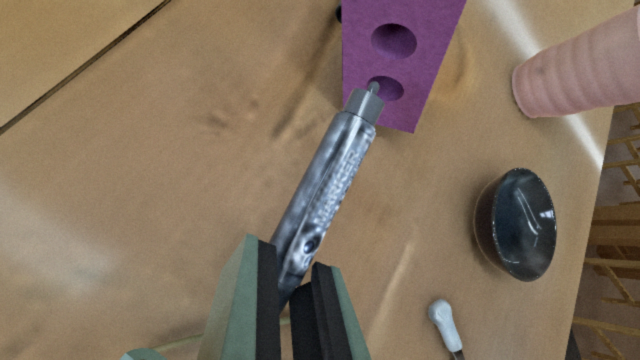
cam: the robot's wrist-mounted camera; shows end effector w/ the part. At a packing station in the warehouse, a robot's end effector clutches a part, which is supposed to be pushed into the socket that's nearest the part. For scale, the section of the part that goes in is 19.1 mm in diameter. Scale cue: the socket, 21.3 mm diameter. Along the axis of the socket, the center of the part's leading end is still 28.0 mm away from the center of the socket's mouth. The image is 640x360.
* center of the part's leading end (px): x=376, y=82
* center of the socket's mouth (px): x=393, y=42
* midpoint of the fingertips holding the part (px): x=282, y=275
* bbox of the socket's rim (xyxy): [370, 23, 416, 59]
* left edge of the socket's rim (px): x=371, y=36
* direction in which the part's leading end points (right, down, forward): [0.45, -0.89, 0.03]
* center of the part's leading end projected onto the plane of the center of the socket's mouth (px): x=393, y=31
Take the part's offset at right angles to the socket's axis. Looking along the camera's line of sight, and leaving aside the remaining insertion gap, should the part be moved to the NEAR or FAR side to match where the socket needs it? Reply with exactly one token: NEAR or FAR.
FAR
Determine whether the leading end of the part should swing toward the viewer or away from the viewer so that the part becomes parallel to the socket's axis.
away
